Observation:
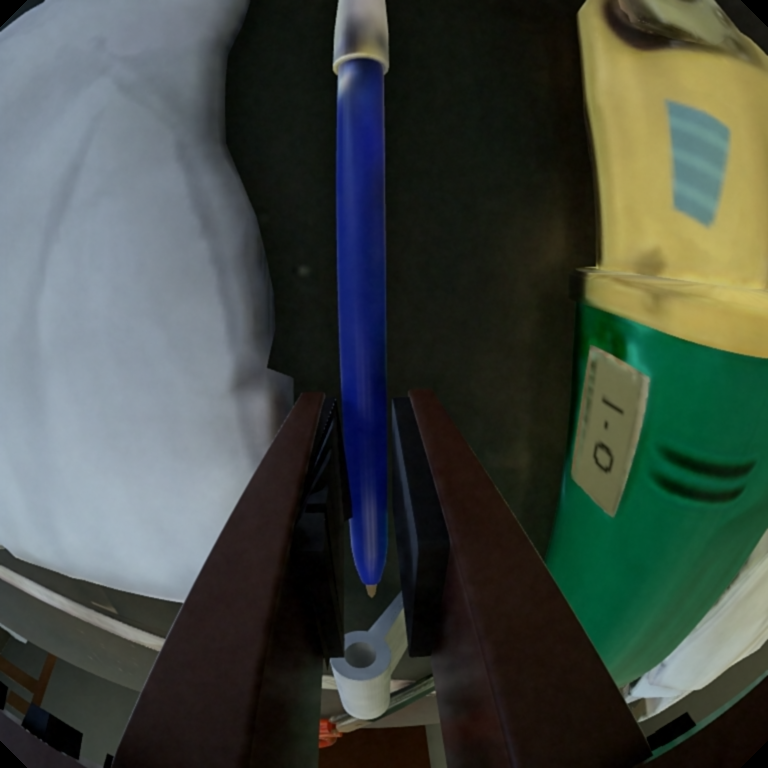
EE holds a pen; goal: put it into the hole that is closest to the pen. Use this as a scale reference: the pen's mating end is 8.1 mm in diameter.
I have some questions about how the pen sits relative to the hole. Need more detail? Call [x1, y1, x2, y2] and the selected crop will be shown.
[320, 550, 490, 720]
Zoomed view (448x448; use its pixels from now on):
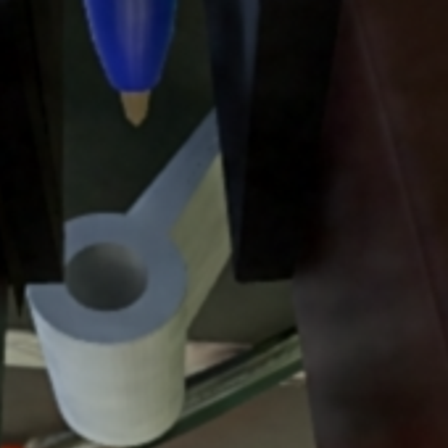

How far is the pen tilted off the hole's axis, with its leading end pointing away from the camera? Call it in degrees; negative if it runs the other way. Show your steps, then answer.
If it were straight, the pen would be seen about 35° from end-on
It's seen about 39° from end-on
Its tail end leans 39 - 35 = 4° away from the camera, so its leading end points toward the camera
So: -4

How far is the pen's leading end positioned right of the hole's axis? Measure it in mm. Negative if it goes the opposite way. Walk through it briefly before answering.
Leading end at (136, 126), hole at (106, 276)
Gap along the axis ≈ 17.4 mm
Pushed straight in, it lands at (140, 211)
Its miss has a component of 38.9 px right
Scale that way ≈ 9.32 px/mm
Offset = 38.9 / 9.32 = 4.2 mm
So: 4.2

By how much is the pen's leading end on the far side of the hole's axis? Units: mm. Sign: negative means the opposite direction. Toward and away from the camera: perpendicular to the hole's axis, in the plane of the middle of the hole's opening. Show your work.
Leading end at (136, 126), hole at (106, 276)
Gap along the axis ≈ 17.4 mm
Pushed straight in, it lands at (140, 211)
Its miss has a component of 63.6 px away from the camera
Scale that way ≈ 7.53 px/mm
Offset = 63.6 / 7.53 = 8.4 mm
So: 8.4
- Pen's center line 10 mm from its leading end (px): (133, 61)
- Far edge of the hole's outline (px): (104, 242)
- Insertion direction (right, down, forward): [0.00, 0.94, 0.35]
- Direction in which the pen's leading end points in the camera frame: [0.01, 0.96, 0.30]
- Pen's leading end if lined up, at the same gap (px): (97, 198)
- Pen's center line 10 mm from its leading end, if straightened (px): (134, 65)
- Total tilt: 3°
